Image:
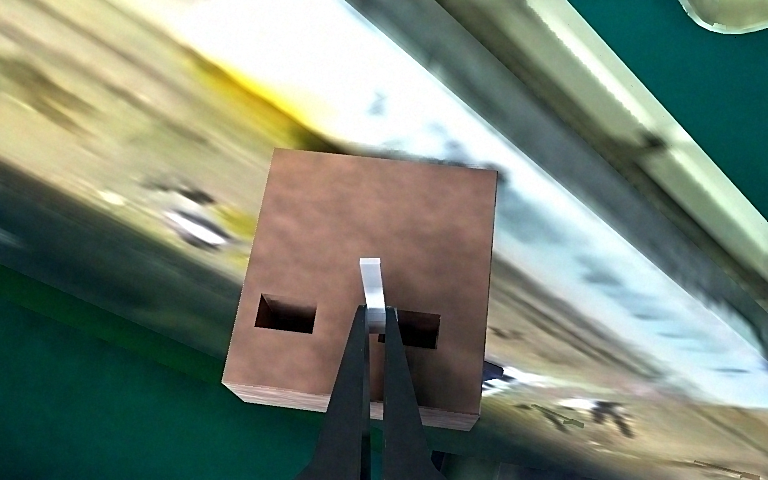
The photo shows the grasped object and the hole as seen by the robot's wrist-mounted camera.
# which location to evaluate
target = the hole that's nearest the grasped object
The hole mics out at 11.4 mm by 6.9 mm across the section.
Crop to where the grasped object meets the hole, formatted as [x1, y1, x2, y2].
[260, 210, 490, 440]
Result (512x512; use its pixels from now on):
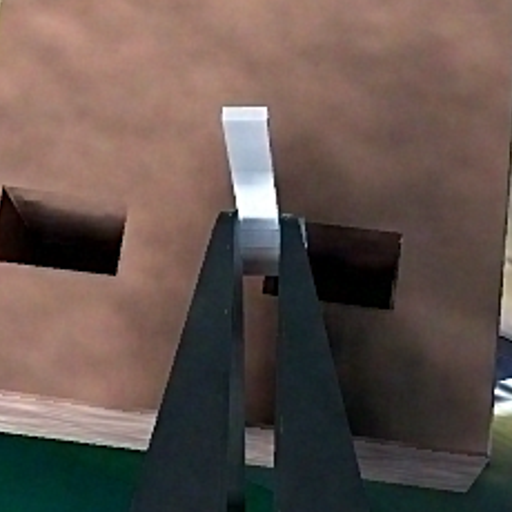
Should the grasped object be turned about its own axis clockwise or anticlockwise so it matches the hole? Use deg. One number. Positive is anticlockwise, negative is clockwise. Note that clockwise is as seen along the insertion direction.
-7
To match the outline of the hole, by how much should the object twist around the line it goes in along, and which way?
Clockwise, 7°.
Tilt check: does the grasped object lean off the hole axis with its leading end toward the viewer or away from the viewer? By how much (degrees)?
3° toward
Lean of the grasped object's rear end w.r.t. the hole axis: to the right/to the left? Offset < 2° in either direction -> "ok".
ok
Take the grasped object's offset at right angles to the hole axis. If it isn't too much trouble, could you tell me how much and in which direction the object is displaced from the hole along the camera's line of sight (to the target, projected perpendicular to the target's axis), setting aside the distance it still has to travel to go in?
1 mm toward the camera
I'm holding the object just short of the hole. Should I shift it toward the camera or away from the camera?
I should shift it away from the camera.
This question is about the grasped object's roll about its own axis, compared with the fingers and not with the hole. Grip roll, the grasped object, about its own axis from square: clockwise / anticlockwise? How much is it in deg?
1° clockwise
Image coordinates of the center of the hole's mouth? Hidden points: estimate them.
(332, 263)
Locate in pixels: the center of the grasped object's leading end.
(264, 260)
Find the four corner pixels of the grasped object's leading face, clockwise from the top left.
(223, 246), (306, 246), (306, 275), (222, 275)
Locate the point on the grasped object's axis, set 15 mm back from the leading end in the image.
(254, 195)
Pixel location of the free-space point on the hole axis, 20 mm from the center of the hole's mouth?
(336, 188)
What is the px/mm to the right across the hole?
11.6
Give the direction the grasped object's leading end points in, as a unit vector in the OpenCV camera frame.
[0.04, 0.44, 0.89]
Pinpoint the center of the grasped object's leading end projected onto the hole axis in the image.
(333, 251)
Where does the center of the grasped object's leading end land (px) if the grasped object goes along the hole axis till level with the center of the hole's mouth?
(265, 272)
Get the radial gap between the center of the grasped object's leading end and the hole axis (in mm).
6
